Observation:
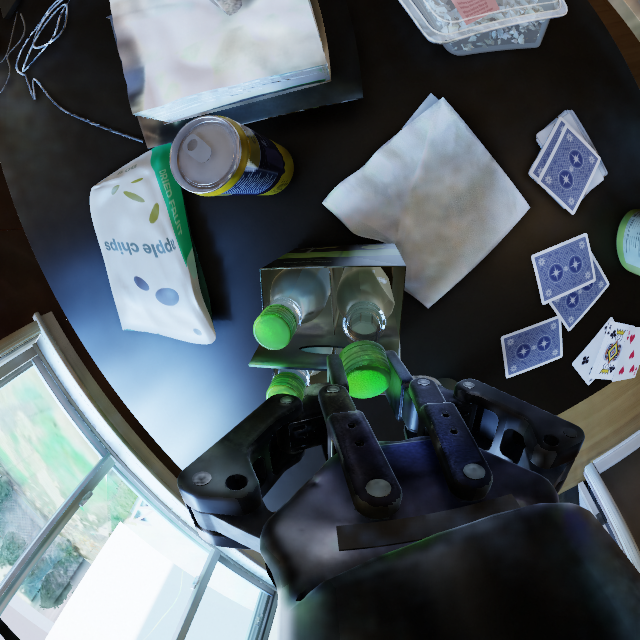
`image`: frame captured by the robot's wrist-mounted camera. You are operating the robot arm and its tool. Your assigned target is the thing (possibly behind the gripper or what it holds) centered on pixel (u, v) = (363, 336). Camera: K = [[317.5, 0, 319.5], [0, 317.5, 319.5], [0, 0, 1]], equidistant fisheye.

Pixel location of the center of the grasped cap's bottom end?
[361, 358]

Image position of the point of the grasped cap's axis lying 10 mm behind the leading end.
[364, 372]

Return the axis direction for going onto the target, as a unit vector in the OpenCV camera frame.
[0.15, -0.37, 0.92]

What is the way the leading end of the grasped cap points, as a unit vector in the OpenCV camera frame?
[-0.06, -0.60, 0.80]

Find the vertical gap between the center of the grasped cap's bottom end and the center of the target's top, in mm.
26.9

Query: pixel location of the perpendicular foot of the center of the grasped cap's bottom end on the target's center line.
[362, 357]

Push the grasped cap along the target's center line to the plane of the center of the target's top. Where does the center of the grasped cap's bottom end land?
[363, 337]

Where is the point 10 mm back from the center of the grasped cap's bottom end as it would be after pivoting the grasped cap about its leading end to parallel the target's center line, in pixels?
[361, 368]

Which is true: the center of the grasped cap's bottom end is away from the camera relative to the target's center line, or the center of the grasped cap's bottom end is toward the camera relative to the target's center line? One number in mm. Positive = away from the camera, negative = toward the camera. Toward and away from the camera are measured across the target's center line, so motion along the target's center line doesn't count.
0.5

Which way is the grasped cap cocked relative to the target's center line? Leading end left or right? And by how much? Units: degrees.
11.7° left

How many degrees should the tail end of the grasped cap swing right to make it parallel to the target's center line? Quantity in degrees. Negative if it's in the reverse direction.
-11.7

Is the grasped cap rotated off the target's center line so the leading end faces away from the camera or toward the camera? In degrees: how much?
15.2° toward

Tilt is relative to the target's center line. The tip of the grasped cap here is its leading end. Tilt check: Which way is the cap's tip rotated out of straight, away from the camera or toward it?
The tip is rotated 15.2° toward the camera.
